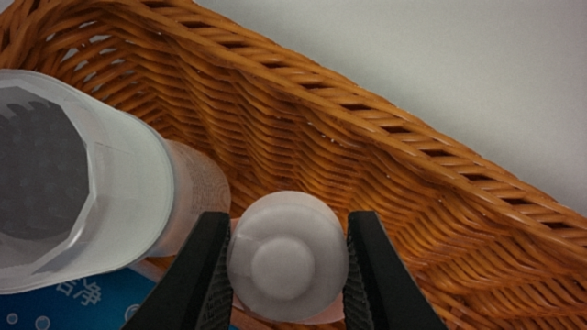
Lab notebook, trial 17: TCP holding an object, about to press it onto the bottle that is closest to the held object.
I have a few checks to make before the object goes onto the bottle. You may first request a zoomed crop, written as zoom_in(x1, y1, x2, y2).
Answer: zoom_in(100, 30, 400, 330)
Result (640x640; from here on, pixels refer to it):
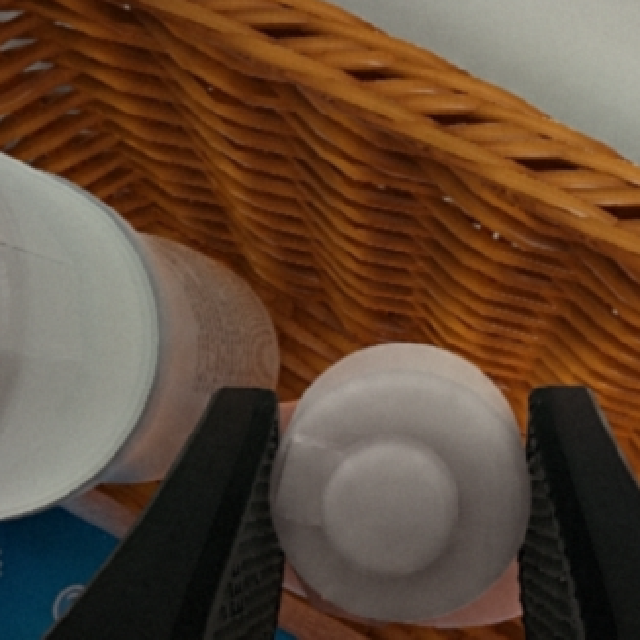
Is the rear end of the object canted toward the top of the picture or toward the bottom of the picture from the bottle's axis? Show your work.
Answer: Leading end at (403, 455)
10 mm back along its center line: (401, 485)
If it were straight, that would be at (400, 460)
The difference has a component of 25.6 px toward the bottom of the picture
At about 10.2 px/mm, that's 25.6 / 10.2 = 2.5 mm
Its rear end leans asin(2.5 / 10) = 14° that way, so its leading end points toward the top of the picture
Answer: down
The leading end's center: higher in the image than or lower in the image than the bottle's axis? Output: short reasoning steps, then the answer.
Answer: Leading end at (403, 455), bottle at (370, 537)
Gap along the axis ≈ 6.0 mm
Pushed straight on, it lands at (405, 452)
Its miss has a component of 85.5 px toward the top of the picture
Scale that way ≈ 8.98 px/mm
Offset = 85.5 / 8.98 = 9.5 mm
Answer: higher
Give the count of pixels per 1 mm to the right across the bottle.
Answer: 8.9
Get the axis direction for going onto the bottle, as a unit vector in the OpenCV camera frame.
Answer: [0.02, 0.09, 1.00]
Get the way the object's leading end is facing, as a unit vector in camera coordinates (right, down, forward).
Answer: [0.02, -0.16, 0.99]
